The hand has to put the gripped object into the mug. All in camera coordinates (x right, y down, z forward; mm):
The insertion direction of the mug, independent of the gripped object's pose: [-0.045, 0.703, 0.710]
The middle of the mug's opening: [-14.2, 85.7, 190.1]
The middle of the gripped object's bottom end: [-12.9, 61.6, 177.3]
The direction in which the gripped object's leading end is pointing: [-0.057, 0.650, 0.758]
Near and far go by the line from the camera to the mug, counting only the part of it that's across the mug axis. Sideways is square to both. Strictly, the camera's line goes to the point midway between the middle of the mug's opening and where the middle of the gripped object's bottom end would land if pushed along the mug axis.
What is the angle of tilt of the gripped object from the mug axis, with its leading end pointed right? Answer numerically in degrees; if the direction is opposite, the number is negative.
-0.4
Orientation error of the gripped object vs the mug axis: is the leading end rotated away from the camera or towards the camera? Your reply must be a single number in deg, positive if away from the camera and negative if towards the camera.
+4.1
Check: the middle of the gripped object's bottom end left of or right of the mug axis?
Right
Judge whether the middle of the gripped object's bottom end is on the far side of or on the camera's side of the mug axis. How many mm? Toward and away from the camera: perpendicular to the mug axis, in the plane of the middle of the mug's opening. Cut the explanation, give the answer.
Far side, 8.1 mm
